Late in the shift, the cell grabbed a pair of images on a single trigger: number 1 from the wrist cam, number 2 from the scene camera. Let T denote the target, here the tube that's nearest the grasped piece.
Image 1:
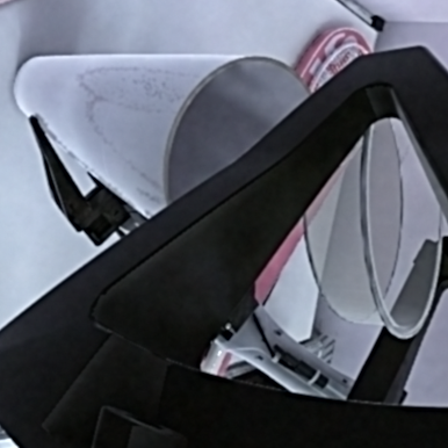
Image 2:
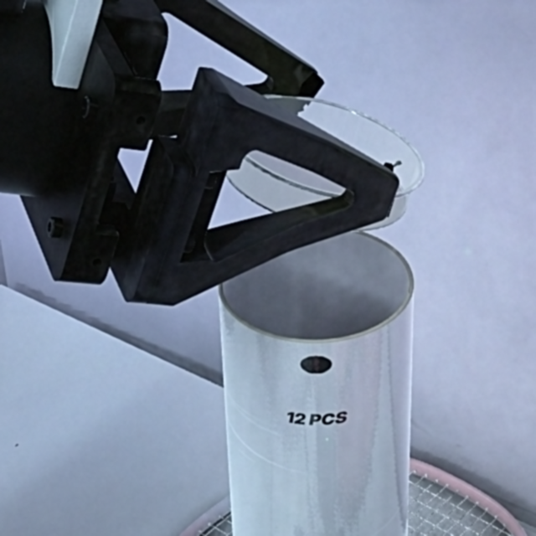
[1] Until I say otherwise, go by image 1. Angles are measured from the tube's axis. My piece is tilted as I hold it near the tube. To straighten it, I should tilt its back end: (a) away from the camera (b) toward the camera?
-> b

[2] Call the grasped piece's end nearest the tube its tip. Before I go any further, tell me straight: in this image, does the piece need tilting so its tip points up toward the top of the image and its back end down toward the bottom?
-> Yes

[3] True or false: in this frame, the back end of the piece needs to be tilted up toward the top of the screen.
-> False

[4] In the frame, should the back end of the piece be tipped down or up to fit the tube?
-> down

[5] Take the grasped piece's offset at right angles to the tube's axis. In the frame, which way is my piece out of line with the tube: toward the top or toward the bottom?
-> bottom

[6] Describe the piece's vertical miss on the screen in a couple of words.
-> Too far down
